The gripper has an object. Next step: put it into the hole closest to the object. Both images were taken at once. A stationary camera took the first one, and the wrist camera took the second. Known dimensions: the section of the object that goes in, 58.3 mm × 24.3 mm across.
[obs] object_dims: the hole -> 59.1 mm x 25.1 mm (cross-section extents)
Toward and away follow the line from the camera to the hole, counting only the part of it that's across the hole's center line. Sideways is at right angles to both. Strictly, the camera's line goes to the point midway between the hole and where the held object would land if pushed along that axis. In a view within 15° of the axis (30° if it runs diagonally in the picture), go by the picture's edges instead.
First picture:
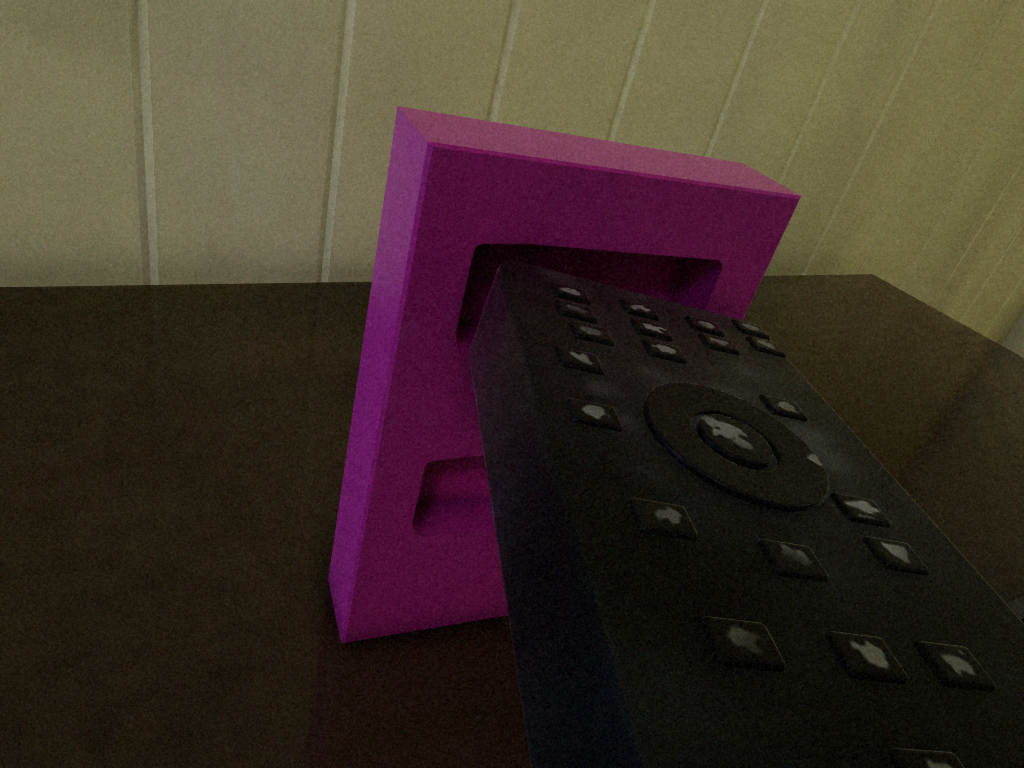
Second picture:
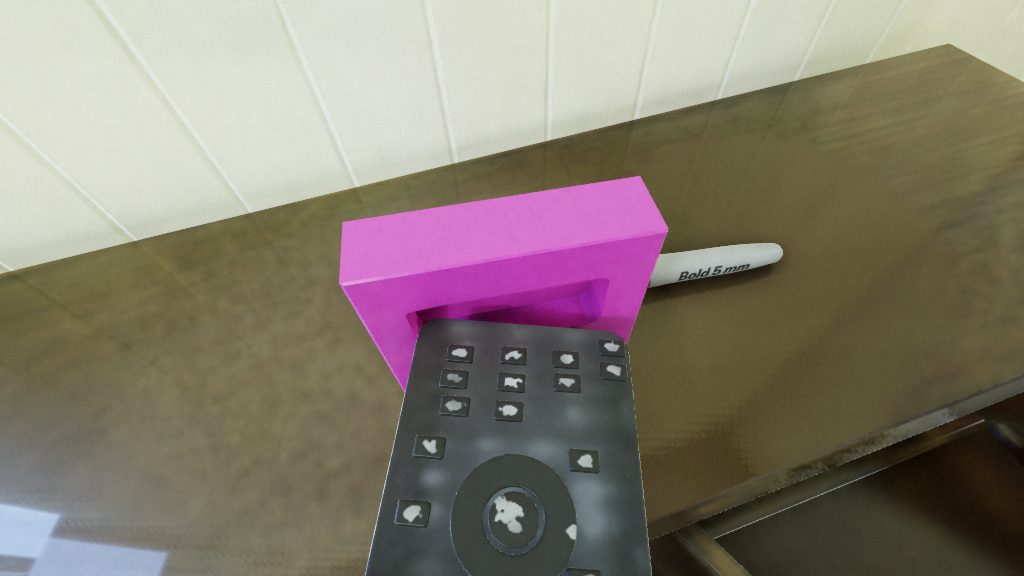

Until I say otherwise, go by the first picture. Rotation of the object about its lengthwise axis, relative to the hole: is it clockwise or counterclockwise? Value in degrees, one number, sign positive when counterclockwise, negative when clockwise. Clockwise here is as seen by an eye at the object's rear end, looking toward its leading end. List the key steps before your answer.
Across its leading end, its midline runs from x=593, y=380 to x=634, y=289
Matched to the hole, that would run from x=597, y=381 to x=630, y=288
So it's rolled about 5° clockwise
Answer: -5

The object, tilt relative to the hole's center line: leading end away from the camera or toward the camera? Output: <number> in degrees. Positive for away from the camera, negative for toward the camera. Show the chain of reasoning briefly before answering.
Leading end at x=613, y=336
50 mm back along its center line: x=698, y=503
If it were straight, that would be at x=764, y=507
The difference has a component of 35.5 px toward the camera
At about 3.51 px/mm, that's 35.5 / 3.51 = 10.1 mm
Its rear end leans asin(10.1 / 50) = 12° that way, so its leading end points away from the camera
Answer: 12

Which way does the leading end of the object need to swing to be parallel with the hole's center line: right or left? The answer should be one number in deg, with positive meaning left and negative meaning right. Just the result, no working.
8

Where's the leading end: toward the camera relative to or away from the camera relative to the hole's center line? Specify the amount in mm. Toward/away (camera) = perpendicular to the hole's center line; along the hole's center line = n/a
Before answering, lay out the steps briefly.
The first picture: leading end at x=613, y=336, hole at x=593, y=305
The second picture: leading end at x=521, y=342, hole at x=510, y=317
Let g be the gap along the axis, d the offset away from the first picture's camera, and s the offset to the right in the first picture
s ≈ -1.3 mm
In the first picture it looks 7.3 mm out along the axis: 0.66 g + 0.75 d = 7.3
In the second picture it looks 1.7 mm across the axis (right is positive): 0.75 d + 0.66 s = 1.7
Solving: g = 7.2 mm, d = 3.4 mm
Answer: Away, 3.4 mm
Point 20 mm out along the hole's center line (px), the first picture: x=640, y=357
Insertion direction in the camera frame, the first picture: [-0.36, -0.57, 0.74]
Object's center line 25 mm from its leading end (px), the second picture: x=517, y=424
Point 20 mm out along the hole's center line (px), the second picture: x=523, y=377
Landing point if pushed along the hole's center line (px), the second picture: x=517, y=321
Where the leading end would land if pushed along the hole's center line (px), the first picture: x=597, y=318
